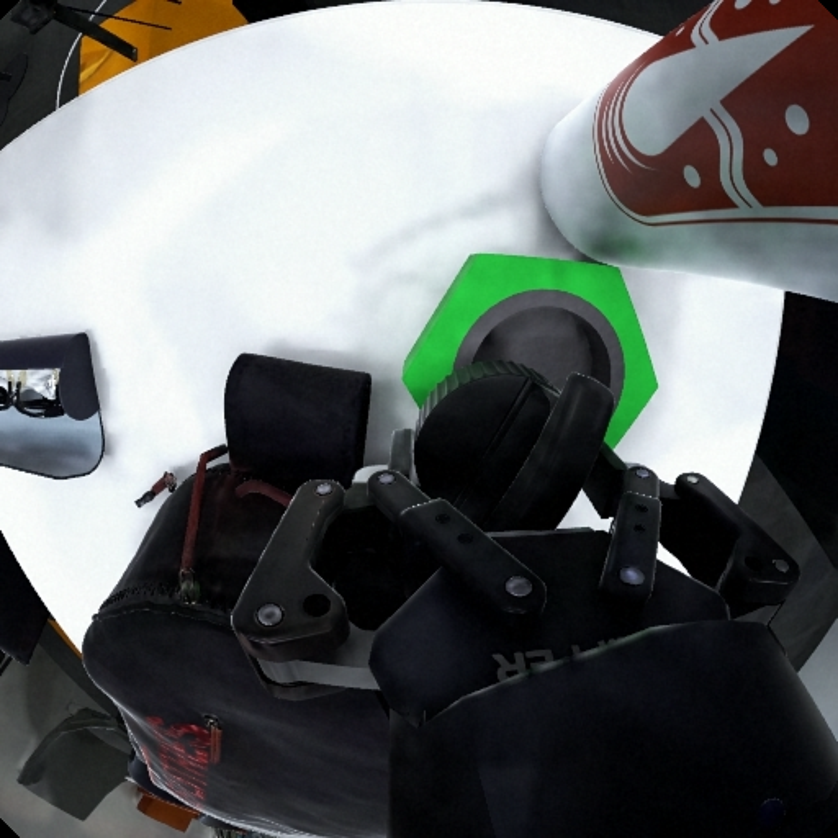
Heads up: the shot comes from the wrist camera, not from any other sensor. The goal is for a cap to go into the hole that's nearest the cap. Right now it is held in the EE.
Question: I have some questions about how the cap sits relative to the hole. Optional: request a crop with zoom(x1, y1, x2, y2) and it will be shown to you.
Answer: zoom(300, 220, 720, 640)
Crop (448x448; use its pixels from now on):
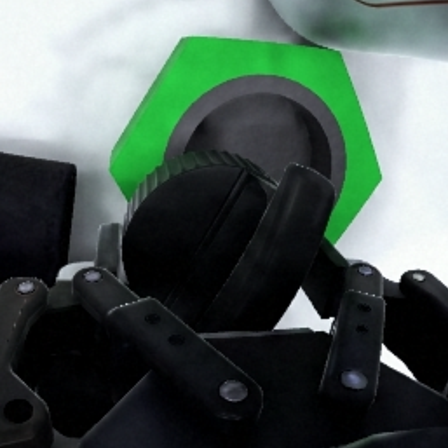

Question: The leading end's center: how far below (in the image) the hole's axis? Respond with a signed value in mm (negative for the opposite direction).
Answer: 21
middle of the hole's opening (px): [259, 173]
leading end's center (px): [205, 228]
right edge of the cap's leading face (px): [281, 227]
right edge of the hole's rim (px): [331, 175]
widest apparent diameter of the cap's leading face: 161 px
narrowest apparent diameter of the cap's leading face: 144 px
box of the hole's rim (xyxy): [180, 93, 331, 246]
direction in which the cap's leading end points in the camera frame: [0.00, -0.39, 0.92]
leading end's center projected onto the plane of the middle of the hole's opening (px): [200, 218]
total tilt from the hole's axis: 1 degree
